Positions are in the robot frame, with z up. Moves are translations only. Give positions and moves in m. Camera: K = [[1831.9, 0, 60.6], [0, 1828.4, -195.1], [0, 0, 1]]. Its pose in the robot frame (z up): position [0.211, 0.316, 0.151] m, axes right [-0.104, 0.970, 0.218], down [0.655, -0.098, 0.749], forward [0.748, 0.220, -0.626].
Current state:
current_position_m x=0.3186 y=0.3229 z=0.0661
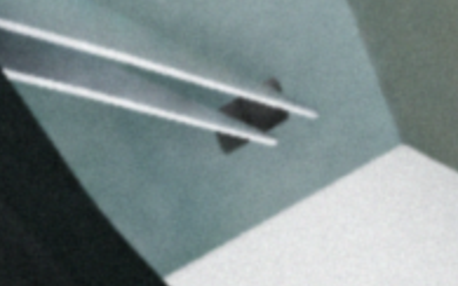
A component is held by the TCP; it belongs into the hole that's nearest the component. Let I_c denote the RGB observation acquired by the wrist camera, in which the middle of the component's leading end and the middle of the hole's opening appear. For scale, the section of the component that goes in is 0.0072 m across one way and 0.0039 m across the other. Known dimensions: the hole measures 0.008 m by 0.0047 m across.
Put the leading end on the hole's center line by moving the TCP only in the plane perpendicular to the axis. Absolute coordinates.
x=0.3224 y=0.3192 z=0.0610
